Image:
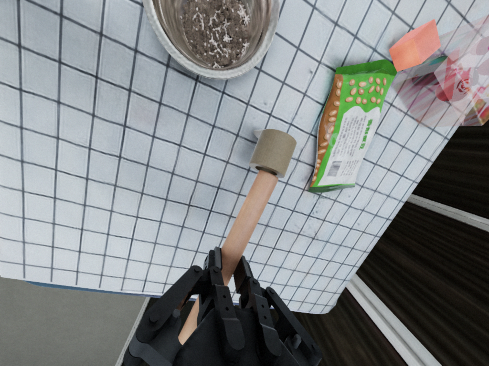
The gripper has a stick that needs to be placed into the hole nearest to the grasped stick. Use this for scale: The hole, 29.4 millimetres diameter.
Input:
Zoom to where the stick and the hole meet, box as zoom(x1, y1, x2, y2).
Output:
zoom(210, 140, 320, 250)
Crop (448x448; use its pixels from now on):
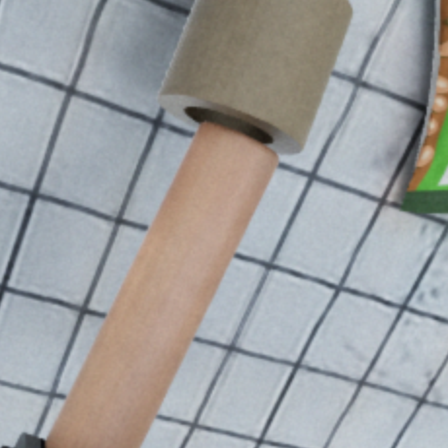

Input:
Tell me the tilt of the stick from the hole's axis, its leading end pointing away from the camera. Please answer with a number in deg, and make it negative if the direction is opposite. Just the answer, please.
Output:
-4

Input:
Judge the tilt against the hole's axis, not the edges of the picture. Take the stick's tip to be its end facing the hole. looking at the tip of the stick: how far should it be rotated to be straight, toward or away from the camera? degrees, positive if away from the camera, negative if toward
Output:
+4°

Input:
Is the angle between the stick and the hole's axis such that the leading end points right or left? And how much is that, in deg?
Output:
5 degrees right

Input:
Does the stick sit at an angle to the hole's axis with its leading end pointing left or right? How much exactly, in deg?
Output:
5 degrees right

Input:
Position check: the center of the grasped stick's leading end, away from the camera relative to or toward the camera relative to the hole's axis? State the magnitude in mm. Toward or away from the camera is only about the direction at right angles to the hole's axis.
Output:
Can't tell exactly from this view: probably between 13.0 mm toward and 1.0 mm toward. I'd look again from closer, or from another side.

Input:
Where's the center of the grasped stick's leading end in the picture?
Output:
(241, 138)

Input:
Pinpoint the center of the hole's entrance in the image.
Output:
(228, 126)

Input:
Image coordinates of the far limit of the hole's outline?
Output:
(225, 135)

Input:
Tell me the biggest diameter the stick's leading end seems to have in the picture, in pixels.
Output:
87

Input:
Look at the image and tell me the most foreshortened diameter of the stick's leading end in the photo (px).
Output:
12

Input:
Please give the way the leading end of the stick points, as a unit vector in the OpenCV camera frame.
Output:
[0.44, -0.90, 0.01]

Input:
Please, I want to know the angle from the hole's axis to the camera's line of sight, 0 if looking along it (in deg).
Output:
78

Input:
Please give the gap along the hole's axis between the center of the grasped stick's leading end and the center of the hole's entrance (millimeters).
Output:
3.3

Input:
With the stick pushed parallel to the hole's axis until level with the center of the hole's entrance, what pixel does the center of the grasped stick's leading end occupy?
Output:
(244, 128)

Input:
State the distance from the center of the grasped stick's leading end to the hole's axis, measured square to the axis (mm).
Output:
7.1
